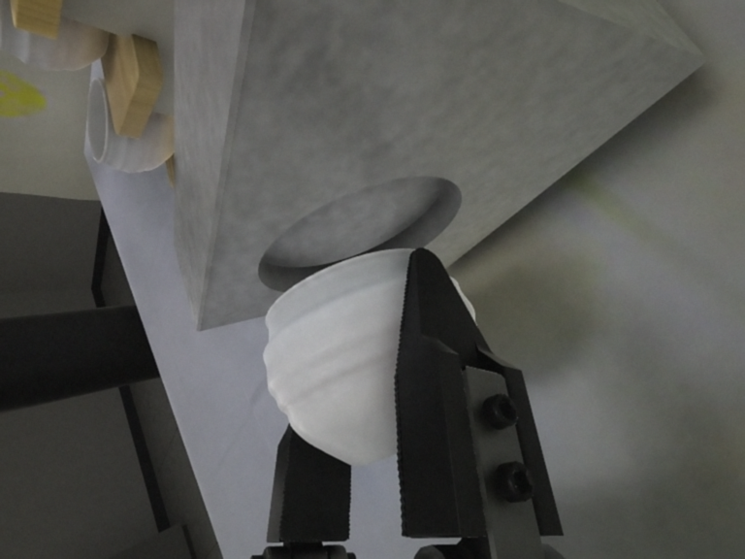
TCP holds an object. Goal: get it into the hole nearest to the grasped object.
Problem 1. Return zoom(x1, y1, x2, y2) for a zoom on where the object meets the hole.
zoom(120, 40, 550, 470)
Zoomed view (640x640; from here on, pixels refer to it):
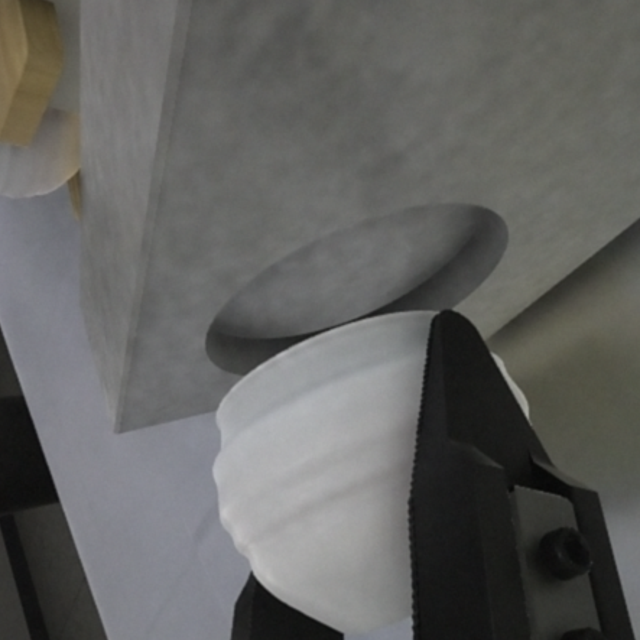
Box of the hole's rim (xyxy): [206, 203, 507, 377]
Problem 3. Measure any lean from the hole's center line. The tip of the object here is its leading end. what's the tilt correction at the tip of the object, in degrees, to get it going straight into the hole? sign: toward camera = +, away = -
+4°
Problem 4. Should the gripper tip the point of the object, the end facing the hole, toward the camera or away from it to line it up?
Toward the camera
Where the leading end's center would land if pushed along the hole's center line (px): (327, 333)
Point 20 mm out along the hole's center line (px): (401, 395)
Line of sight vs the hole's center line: 68 deg
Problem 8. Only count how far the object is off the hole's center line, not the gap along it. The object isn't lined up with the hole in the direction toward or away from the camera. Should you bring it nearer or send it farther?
Nearer
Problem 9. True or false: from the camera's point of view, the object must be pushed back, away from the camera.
False
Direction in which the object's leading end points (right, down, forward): [-0.36, -0.86, 0.36]
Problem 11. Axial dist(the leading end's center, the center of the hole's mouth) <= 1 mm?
No
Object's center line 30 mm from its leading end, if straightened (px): (402, 520)
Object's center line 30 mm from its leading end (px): (400, 520)
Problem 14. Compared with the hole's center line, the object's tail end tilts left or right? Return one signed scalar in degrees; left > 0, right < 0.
1
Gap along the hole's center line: 11 mm
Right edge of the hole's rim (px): (507, 246)
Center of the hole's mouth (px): (363, 305)
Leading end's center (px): (346, 380)
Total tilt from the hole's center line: 5 deg
